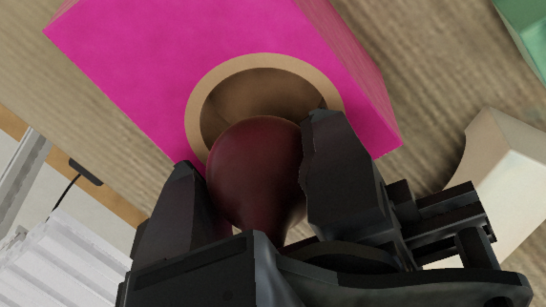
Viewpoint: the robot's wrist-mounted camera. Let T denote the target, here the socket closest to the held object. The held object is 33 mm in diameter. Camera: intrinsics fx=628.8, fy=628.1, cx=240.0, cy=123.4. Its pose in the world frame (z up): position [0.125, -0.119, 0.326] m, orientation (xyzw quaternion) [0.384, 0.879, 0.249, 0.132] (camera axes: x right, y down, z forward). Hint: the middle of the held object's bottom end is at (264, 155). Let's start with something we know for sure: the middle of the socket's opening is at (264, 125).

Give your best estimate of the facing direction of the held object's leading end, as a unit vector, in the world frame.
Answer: [0.02, 0.00, -1.00]
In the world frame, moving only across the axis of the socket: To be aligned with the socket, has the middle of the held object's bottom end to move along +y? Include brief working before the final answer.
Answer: Move right ≈ 0.0 mm, along [-0.68, 0.74, 0.00]
Move farther from the camera ≈ -8.7 mm, along [0.74, 0.68, 0.00]
y: 0.0 × 0.74 + -8.7 × 0.68 = -5.9 mm
Answer: no
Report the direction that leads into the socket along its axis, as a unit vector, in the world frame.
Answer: [0.00, 0.00, -1.00]
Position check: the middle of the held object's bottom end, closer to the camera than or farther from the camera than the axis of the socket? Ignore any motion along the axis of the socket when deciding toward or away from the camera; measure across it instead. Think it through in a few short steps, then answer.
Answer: Leading end at (264, 155), socket at (264, 125)
Gap along the axis ≈ 2.9 mm
Pushed straight in, it lands at (264, 150)
Its miss has a component of 24.7 px farther from the camera
Scale that way ≈ 2.83 px/mm
Offset = 24.7 / 2.83 = 8.7 mm
Answer: farther
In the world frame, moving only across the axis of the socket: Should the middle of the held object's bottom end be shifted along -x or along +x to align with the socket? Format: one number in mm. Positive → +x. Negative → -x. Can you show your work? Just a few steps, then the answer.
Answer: Move right ≈ 0.0 mm, along [-0.68, 0.74, 0.00]
Move farther from the camera ≈ -8.7 mm, along [0.74, 0.68, 0.00]
x: 0.0 × -0.68 + -8.7 × 0.74 = -6.4 mm
Answer: -6.4
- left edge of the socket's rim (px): (199, 124)
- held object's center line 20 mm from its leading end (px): (264, 198)
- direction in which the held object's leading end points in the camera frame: [0.03, -0.53, 0.85]
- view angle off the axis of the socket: 33 degrees
